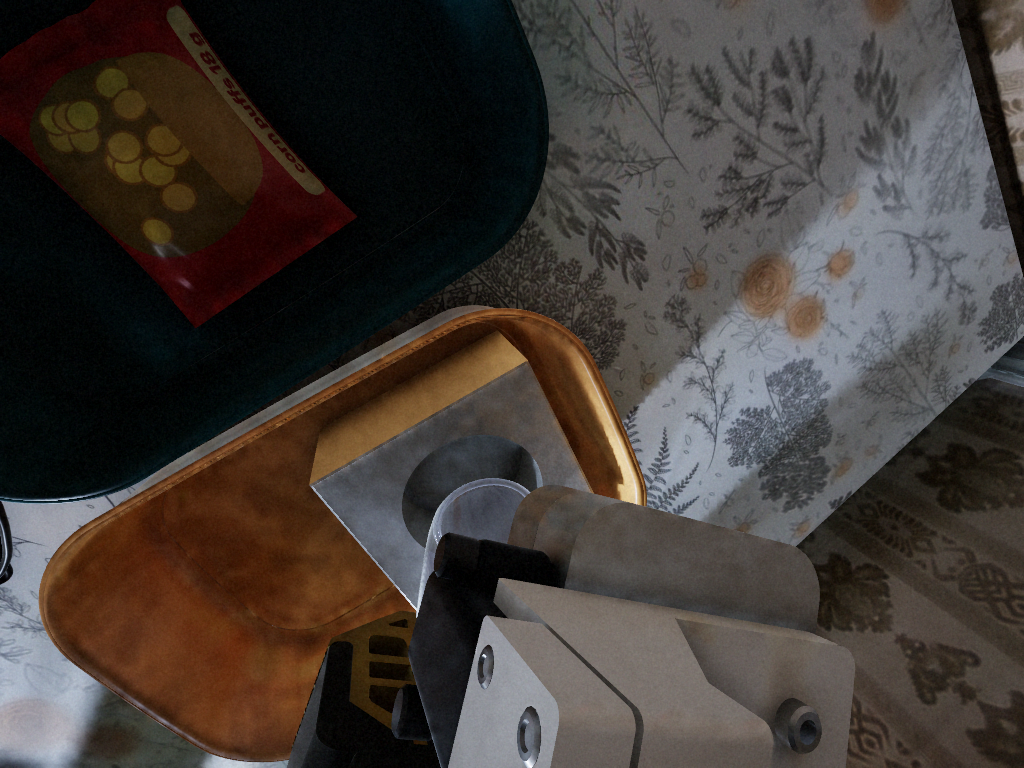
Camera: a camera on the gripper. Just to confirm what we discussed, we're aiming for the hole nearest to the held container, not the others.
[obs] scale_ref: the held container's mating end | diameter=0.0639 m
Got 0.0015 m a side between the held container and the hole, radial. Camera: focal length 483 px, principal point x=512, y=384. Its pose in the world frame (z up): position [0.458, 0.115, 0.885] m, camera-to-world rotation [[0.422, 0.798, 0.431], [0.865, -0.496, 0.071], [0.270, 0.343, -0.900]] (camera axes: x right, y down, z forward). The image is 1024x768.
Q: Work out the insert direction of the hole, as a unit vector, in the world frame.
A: [0.00, 0.00, -1.00]
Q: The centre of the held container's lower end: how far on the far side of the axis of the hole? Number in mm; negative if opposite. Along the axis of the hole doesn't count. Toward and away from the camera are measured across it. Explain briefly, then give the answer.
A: Leading end at x=485, y=521, hole at x=475, y=499
Gap along the axis ≈ 5.8 mm
Pushed straight in, it lands at x=483, y=513
Its miss has a component of 16.3 px further from the camera
Scale that way ≈ 1.74 px/mm
Offset = 16.3 / 1.74 = 9.4 mm
Answer: 9.4
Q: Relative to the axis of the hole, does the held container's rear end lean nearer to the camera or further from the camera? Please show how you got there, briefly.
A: If it were straight, the held container would be seen about 38° from end-on
It's seen about 41° from end-on
Its rear end leans 41 - 38 = 3° further from the camera, so its leading end points nearer to the camera
Answer: further
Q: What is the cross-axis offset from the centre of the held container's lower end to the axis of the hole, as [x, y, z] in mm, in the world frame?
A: [-9.4, 0.4, 0.0]
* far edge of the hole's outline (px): x=494, y=551
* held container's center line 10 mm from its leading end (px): x=489, y=535
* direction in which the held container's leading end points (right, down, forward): [-0.22, -0.41, 0.89]
